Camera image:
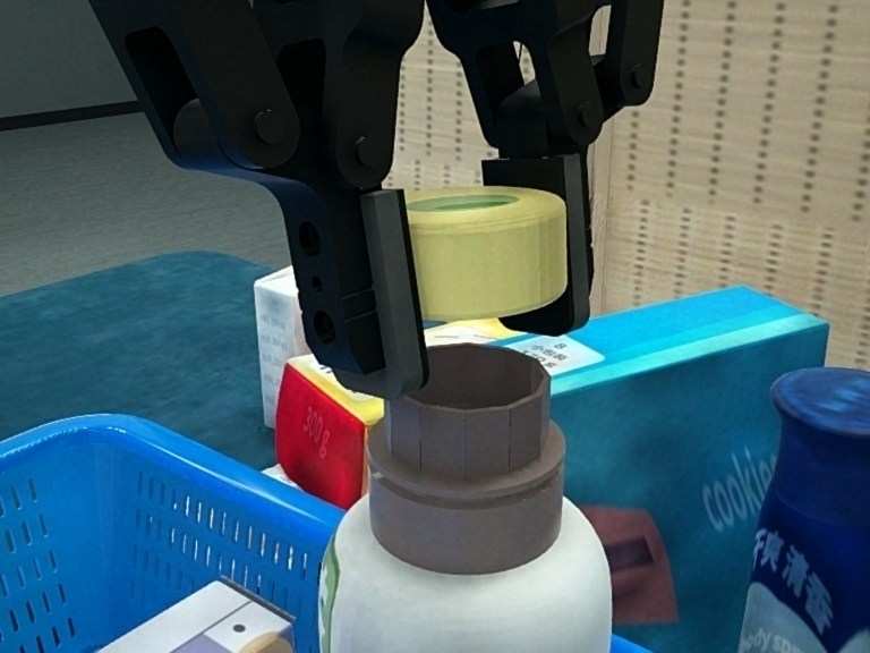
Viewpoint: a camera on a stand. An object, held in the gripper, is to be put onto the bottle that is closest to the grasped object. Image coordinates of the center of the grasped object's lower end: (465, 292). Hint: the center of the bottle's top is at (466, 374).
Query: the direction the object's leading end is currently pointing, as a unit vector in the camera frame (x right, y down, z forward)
[0.06, 0.95, 0.31]

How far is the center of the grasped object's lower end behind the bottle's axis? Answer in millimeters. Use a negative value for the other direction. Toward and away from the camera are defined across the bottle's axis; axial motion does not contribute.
0.6

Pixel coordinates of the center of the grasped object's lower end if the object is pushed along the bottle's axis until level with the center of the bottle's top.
(464, 373)

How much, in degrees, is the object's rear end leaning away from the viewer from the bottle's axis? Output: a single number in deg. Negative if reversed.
4

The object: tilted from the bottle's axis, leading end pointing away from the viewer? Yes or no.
No

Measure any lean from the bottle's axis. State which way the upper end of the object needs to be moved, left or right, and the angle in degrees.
Right, 3 degrees

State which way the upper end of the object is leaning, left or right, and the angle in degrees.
Left, 3 degrees
